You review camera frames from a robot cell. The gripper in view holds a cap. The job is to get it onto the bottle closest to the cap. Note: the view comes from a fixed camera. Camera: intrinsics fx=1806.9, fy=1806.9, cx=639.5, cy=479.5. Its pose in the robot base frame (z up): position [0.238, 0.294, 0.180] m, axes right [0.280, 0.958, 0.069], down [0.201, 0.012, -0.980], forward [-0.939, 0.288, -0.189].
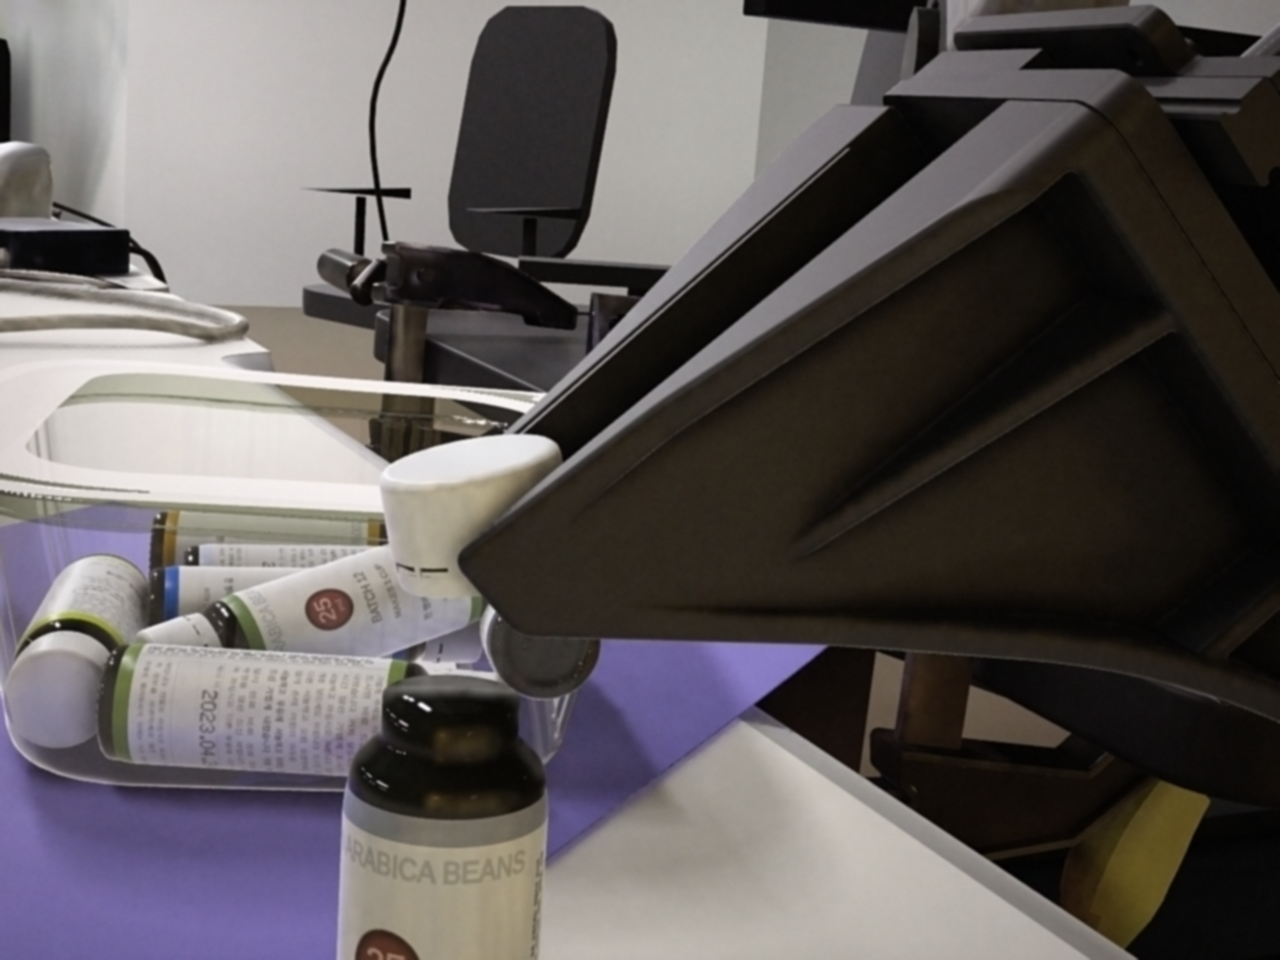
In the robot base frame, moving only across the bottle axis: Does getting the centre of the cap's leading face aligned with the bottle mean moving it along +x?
Yes
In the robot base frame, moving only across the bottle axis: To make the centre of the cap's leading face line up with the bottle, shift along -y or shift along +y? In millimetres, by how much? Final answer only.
4.1 mm -y
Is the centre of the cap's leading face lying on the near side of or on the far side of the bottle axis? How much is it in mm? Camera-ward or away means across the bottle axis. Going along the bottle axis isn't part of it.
3.7 mm to the far side
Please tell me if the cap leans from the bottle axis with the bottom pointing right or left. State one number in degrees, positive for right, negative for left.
13
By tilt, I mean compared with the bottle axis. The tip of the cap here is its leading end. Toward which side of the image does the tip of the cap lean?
Right
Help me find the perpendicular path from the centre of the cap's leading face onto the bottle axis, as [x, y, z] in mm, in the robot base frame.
[2.9, -4.1, 0.0]
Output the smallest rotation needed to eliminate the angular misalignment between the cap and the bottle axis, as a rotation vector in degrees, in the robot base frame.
[-13, 0, 0]
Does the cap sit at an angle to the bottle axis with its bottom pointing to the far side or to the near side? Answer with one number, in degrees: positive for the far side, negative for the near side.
3
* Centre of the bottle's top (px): (451,695)
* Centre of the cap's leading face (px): (488,567)
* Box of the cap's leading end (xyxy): [399, 538, 577, 599]
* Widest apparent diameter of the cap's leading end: 181 px
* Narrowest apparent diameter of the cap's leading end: 51 px
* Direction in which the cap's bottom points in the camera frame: [0.15, 0.96, 0.25]
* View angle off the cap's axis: 74°
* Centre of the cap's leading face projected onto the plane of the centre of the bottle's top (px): (481,686)
